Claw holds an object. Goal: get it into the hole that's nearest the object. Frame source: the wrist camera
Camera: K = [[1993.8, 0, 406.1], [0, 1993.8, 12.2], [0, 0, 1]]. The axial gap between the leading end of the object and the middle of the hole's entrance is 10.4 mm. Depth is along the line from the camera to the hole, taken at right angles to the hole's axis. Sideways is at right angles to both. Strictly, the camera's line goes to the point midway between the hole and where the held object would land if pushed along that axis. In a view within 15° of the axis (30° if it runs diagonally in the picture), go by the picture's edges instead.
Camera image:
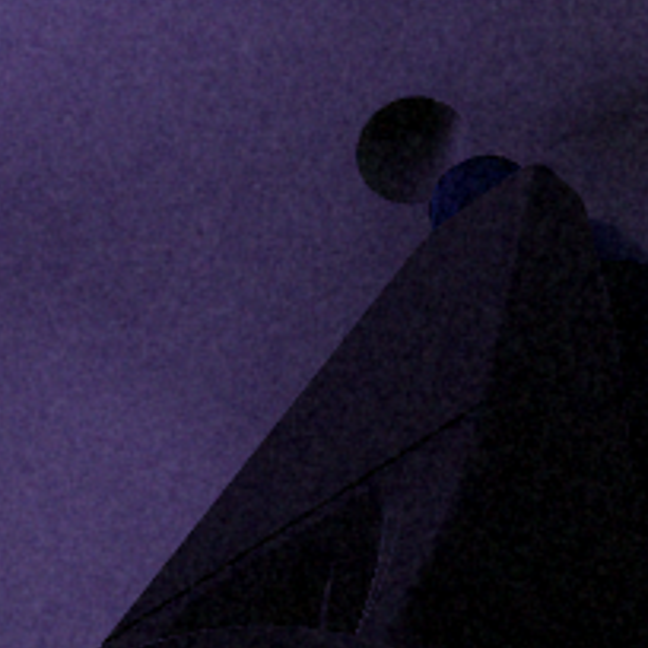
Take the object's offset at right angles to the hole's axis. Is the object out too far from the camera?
Yes

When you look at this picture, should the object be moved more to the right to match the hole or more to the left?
left

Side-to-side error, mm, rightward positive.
3 mm

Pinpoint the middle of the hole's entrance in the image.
(414, 151)

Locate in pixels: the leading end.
(480, 203)

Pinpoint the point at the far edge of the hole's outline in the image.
(438, 197)

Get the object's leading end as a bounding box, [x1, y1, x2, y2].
[427, 151, 532, 255]

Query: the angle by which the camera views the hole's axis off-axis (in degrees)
24°

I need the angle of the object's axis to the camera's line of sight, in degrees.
25°

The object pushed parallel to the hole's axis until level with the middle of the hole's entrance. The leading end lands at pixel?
(452, 152)
